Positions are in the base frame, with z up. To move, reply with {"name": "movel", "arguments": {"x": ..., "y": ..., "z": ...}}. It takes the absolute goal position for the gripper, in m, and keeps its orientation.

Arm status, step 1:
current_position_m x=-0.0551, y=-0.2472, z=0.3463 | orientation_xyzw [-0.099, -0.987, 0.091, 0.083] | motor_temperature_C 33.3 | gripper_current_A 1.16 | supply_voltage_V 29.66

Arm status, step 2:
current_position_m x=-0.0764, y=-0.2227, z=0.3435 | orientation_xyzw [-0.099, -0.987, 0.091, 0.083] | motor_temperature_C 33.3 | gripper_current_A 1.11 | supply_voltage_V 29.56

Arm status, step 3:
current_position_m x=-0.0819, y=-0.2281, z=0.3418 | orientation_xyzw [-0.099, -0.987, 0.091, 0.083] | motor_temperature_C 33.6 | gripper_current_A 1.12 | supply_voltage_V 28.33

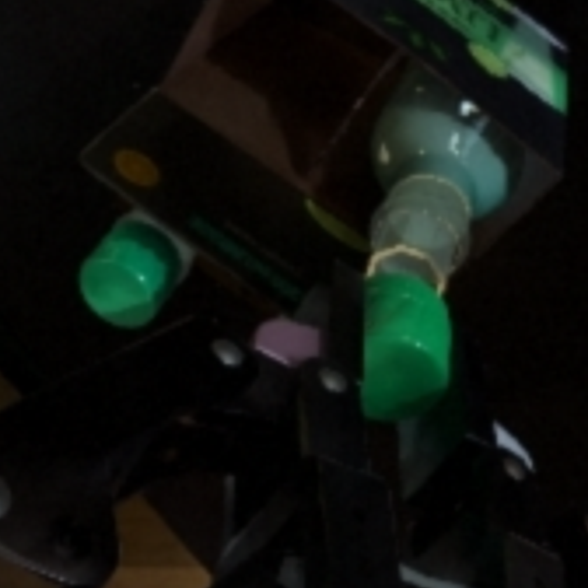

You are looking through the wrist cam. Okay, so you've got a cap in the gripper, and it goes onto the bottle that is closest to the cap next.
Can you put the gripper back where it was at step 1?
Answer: {"name": "movel", "arguments": {"x": -0.0551, "y": -0.2472, "z": 0.3463}}
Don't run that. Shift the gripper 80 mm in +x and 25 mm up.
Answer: {"name": "movel", "arguments": {"x": -0.0019, "y": -0.2281, "z": 0.3668}}
